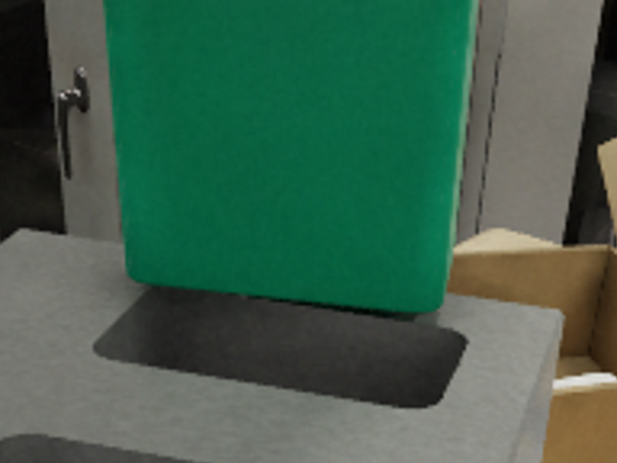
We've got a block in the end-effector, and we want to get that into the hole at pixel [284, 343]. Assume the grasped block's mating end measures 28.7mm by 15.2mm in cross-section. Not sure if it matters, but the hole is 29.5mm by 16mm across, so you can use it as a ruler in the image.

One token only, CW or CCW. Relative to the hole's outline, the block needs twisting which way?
CW

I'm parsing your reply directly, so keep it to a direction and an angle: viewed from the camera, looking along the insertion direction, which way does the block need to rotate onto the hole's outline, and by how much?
clockwise 7°

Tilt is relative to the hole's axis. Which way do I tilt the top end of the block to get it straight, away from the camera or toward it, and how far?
Away from the camera, 2 degrees

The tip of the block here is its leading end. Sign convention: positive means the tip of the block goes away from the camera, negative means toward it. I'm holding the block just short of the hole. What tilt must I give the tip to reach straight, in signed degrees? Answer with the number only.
-2

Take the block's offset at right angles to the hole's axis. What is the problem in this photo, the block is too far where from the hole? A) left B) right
B

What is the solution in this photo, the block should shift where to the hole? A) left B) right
A

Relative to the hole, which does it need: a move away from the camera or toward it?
toward
